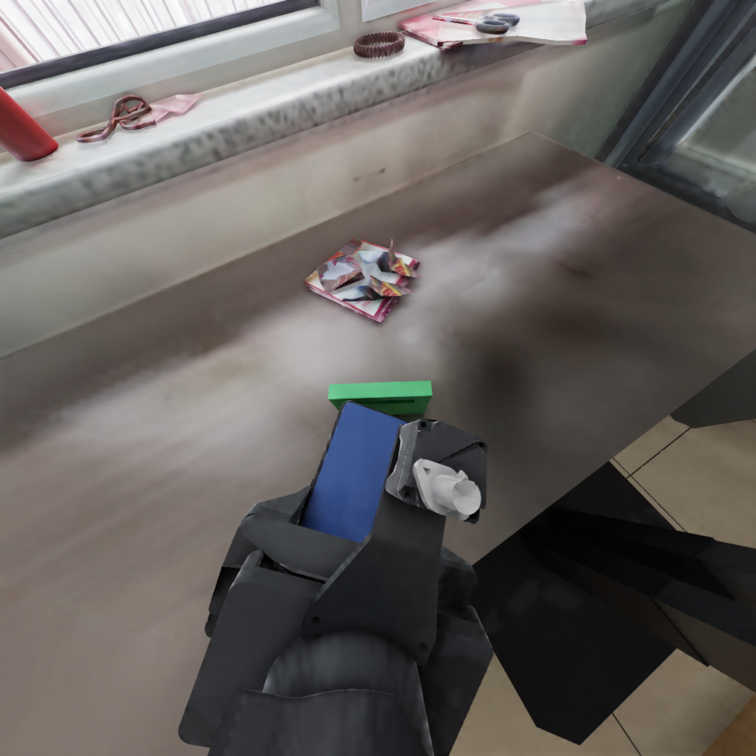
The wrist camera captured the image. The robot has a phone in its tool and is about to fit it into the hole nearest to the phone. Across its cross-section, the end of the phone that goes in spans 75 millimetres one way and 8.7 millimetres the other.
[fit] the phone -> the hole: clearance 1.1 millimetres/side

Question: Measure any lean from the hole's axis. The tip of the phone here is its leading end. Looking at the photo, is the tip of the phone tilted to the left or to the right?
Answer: To the right.
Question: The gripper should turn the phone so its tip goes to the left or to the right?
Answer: So the tip goes to the left.
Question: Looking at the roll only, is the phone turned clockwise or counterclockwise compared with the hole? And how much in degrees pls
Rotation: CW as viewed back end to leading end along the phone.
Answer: Clockwise, 19°
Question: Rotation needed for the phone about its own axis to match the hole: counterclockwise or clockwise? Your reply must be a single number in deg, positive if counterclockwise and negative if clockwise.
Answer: +19
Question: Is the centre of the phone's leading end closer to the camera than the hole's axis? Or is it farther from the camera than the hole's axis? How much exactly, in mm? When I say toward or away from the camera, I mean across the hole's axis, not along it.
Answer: Hard to tell from this view: somewhere between 22 mm closer and 6 mm closer. A closer look or another angle would help.
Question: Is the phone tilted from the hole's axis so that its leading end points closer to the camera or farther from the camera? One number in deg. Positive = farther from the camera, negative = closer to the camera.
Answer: +10
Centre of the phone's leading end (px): (378, 410)
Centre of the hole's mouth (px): (380, 402)
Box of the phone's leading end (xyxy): [348, 399, 407, 421]
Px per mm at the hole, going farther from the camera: 0.3
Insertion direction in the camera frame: [-0.01, -0.92, 0.40]
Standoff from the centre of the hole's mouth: 12 mm
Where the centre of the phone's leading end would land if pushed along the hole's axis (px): (378, 399)
